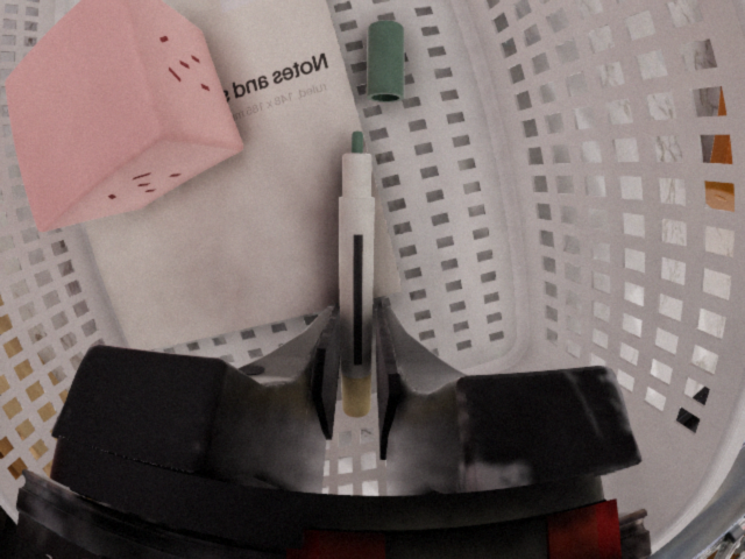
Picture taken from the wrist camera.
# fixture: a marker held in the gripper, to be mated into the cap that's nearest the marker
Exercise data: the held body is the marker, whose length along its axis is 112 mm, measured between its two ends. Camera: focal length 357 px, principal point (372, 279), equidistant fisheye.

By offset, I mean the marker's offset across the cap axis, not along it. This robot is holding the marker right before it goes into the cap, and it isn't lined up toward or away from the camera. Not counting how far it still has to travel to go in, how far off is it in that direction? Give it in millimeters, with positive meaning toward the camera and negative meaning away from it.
+8.7 mm

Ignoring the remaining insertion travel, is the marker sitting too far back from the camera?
No.

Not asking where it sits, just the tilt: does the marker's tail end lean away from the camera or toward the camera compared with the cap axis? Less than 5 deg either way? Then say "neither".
neither

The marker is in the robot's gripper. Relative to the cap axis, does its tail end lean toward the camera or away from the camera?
Away
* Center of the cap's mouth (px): (385, 97)
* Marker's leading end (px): (357, 130)
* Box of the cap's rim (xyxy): [371, 94, 399, 101]
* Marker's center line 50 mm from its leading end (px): (356, 272)
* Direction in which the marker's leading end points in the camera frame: [0.02, -0.95, -0.31]

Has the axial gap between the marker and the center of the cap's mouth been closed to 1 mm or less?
No
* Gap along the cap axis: 1.42 cm
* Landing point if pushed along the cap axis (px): (358, 91)
